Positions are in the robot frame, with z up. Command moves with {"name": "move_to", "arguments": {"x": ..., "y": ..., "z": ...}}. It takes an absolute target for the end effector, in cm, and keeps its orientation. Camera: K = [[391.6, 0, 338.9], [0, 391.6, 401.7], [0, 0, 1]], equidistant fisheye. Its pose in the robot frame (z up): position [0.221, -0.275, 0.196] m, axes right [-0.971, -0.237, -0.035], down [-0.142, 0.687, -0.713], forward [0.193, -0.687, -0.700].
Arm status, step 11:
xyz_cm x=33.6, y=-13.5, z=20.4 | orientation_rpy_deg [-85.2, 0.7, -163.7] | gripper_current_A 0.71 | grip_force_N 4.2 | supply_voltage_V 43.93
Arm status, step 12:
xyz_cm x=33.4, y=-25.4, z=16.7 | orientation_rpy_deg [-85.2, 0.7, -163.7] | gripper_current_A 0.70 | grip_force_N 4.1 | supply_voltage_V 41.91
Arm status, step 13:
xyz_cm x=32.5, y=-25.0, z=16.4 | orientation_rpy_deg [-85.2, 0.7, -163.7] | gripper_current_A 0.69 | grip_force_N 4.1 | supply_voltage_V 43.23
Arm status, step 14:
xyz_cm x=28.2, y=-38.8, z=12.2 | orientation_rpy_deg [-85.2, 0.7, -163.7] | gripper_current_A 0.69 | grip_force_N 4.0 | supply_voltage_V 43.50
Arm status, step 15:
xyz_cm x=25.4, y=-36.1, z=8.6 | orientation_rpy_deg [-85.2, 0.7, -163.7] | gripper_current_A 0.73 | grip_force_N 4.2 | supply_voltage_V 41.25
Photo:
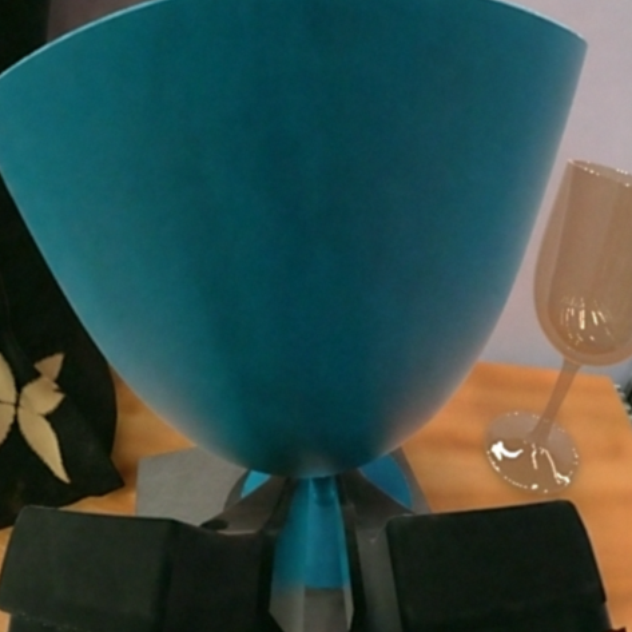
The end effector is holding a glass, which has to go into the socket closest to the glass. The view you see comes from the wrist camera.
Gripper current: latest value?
0.73 A

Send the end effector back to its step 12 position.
{"name": "move_to", "arguments": {"x": 33.4, "y": -25.4, "z": 16.7}}

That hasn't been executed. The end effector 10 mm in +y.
{"name": "move_to", "arguments": {"x": 25.4, "y": -35.1, "z": 8.6}}

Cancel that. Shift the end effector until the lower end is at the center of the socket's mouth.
{"name": "move_to", "arguments": {"x": 26.3, "y": -35.8, "z": 7.9}}
